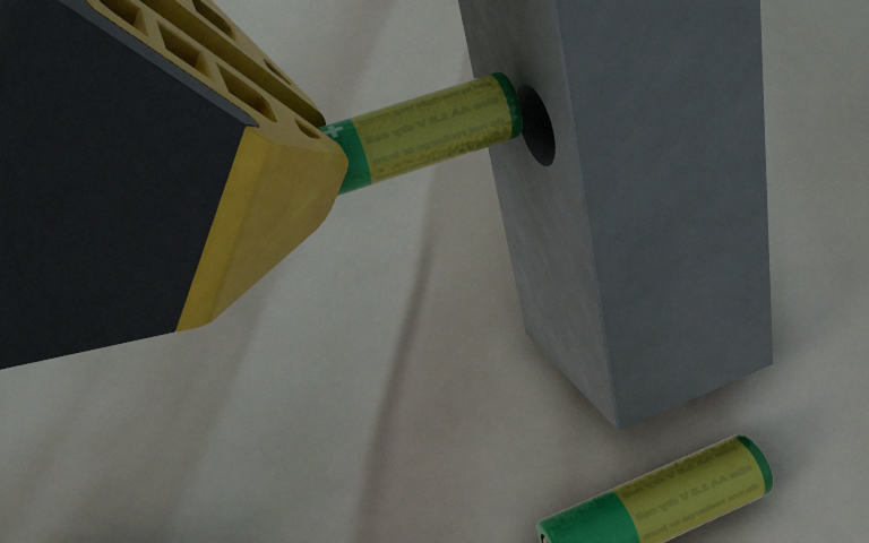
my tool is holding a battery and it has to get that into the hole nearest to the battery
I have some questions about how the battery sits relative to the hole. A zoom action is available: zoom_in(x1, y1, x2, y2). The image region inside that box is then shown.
zoom_in(360, 0, 680, 320)
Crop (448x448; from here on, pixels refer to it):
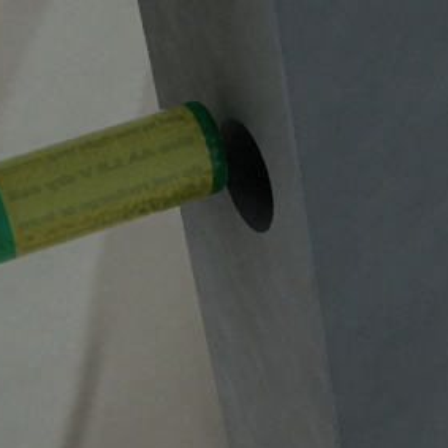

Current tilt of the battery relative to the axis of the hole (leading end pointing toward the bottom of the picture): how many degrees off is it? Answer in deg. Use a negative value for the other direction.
+0.6

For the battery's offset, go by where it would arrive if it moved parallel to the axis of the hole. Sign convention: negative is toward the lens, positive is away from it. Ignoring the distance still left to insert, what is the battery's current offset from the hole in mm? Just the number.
3.2

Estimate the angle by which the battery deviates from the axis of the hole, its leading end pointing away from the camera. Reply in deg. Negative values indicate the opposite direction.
-1.8

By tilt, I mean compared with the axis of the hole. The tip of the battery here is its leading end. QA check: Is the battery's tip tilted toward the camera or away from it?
The tip is tilted 1.8° toward the camera.

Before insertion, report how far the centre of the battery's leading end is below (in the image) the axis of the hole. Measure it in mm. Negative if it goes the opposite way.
-5.7

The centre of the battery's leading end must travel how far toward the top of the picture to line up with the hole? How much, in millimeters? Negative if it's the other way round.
-5.7

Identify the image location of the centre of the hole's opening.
(245, 176)

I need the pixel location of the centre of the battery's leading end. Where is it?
(212, 144)

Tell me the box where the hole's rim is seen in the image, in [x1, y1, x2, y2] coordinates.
[218, 117, 273, 232]

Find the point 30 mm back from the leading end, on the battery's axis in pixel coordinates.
(15, 207)

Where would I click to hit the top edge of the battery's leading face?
(198, 98)

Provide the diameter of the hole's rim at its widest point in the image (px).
119 px

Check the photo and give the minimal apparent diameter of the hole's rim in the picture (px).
43 px

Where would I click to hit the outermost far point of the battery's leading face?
(199, 150)

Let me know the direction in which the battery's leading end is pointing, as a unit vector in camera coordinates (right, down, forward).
[0.93, -0.33, 0.17]

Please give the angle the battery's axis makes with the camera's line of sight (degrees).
71.6°

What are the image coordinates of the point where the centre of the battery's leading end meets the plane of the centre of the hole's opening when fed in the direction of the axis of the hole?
(225, 140)
